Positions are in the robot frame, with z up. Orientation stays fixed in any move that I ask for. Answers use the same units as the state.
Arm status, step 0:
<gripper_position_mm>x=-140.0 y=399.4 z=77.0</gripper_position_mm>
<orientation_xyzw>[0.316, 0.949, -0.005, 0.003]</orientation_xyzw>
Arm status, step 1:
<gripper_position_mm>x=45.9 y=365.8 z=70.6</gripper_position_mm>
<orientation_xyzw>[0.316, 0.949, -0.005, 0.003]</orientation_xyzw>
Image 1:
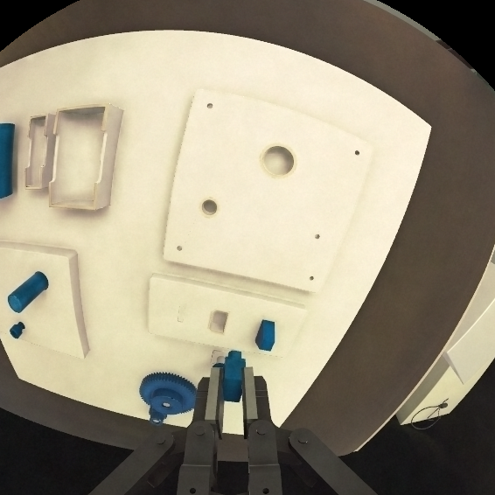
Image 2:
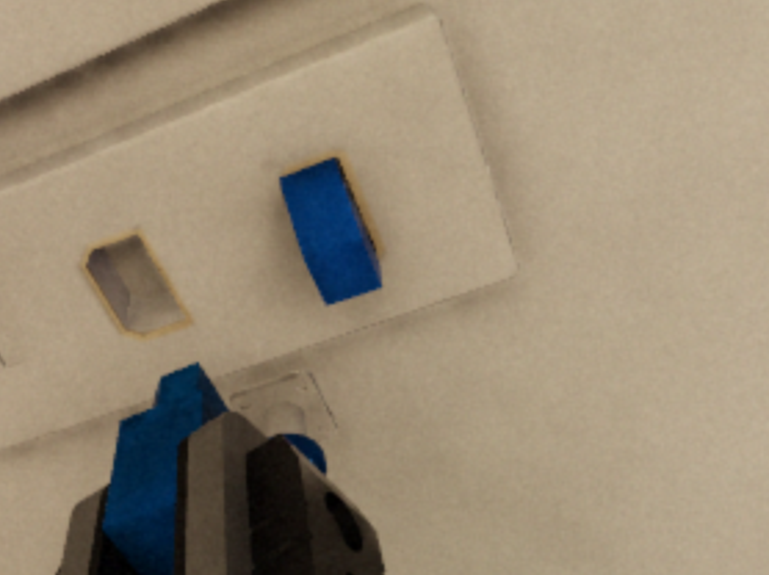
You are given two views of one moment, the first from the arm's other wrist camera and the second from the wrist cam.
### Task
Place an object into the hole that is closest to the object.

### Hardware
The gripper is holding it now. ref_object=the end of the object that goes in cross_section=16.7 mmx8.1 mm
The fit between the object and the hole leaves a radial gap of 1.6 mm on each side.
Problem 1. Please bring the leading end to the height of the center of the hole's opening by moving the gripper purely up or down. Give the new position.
x=45.9 y=365.8 z=36.6
